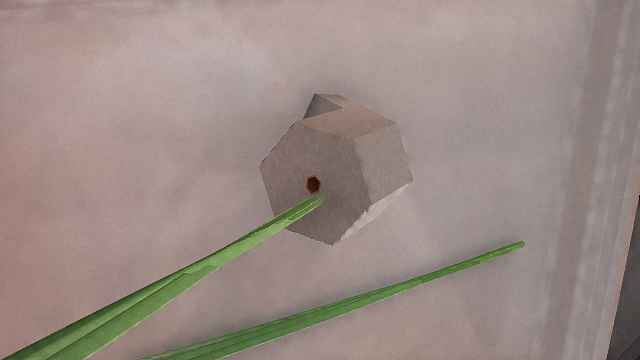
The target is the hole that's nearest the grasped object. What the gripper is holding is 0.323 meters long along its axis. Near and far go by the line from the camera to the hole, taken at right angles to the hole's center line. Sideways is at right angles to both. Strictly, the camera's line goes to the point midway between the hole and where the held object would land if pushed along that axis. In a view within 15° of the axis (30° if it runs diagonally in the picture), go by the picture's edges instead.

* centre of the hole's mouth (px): (313, 184)
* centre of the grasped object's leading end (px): (320, 197)
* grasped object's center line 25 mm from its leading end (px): (287, 216)
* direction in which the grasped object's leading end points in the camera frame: [0.35, -0.18, 0.92]
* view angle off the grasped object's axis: 24 degrees
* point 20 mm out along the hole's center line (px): (280, 199)
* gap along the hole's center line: 0.9 mm
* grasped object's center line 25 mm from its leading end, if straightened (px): (278, 218)
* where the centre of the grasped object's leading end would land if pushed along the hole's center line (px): (321, 197)
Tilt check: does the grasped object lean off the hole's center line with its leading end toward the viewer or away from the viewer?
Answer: away
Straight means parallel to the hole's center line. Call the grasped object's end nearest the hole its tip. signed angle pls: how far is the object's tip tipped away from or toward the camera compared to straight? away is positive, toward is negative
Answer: +6°
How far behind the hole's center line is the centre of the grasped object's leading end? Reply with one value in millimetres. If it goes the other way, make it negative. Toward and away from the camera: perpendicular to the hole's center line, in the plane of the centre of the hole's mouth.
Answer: -0.7
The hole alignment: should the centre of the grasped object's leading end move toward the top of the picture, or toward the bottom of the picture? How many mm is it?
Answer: 4.4 mm up
